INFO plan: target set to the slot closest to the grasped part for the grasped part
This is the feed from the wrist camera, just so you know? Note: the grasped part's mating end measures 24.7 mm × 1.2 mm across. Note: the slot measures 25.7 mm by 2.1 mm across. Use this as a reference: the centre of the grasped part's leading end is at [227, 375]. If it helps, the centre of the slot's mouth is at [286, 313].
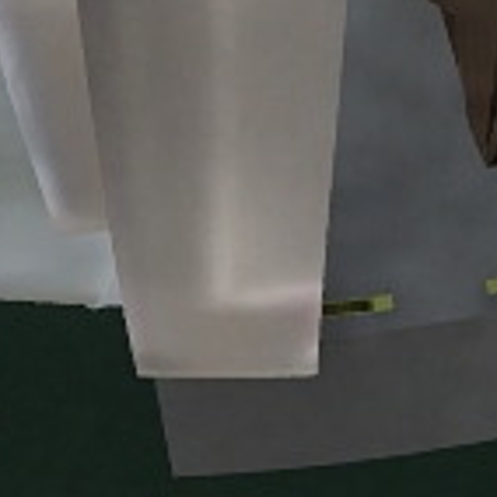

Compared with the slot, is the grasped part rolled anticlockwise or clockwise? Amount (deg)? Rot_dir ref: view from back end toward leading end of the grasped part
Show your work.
Across its leading end, its midline runs from [138, 372] to [316, 374]
Matched to the slot, that would run from [137, 380] to [316, 367]
So it's rolled about 6° clockwise
Answer: Clockwise, 6 degrees
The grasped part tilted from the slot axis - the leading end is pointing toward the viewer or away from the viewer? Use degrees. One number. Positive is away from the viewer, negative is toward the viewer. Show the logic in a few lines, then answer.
Leading end at [227, 375]
50 mm back along its center line: [210, 184]
If it were straight, that would be at [212, 165]
The difference has a component of 19.0 px toward the viewer
At about 7.24 px/mm, that's 19.0 / 7.24 = 2.6 mm
Its back end leans asin(2.6 / 50) = 3° that way, so its leading end points away from the viewer
Answer: 3
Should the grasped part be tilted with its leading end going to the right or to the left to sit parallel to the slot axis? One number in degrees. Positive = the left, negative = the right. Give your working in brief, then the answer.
Leading end at [227, 375]
50 mm back along its center line: [210, 184]
If it were straight, that would be at [212, 165]
The difference has a component of 1.5 px to the left
At about 9.61 px/mm, that's 1.5 / 9.61 = 0.2 mm
Its back end leans asin(0.2 / 50) = 0° that way
Answer: 0
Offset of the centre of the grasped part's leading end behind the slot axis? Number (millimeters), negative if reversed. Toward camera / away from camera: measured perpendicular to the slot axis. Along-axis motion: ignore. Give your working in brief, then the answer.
Leading end at [227, 375], slot at [286, 313]
Gap along the axis ≈ 2.5 mm
Pushed straight in, it lands at [227, 382]
Its miss has a component of 66.7 px toward the viewer
Scale that way ≈ 5.67 px/mm
Offset = 66.7 / 5.67 = 11.8 mm
Answer: -11.8
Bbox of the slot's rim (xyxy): [199, 298, 373, 326]
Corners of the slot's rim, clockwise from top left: [199, 314], [371, 298], [373, 310], [199, 326]
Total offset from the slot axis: 14.6 mm
